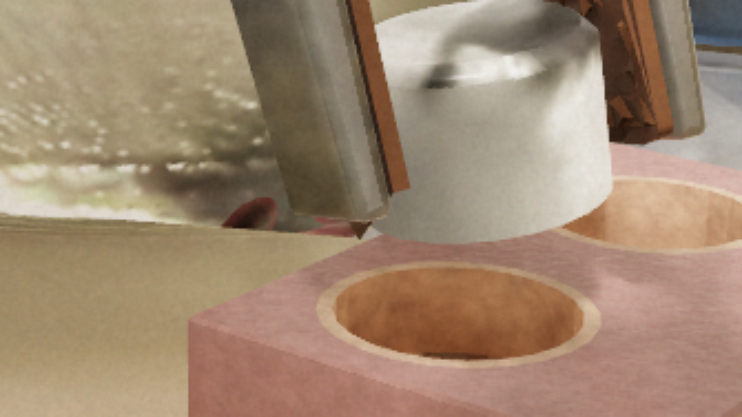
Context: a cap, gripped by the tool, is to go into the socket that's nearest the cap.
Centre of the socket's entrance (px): (458,310)
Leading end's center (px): (486,194)
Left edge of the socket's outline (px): (332,304)
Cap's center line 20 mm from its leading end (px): (466,30)
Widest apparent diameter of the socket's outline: 252 px
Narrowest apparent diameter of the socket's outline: 93 px
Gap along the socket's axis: 16 mm
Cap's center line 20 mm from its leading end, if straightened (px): (494,27)
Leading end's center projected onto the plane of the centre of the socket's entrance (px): (479,318)
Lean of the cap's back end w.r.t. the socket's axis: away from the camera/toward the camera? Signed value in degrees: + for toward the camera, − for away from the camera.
3
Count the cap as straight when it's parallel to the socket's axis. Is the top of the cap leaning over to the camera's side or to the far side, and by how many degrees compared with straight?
To the camera's side, 3 degrees.
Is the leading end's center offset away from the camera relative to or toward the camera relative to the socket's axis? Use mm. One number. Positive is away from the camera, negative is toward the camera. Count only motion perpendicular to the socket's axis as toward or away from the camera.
-2
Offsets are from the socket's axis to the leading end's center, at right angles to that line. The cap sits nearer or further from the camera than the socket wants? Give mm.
Nearer, 2 mm.
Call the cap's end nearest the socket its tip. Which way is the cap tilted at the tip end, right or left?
Right
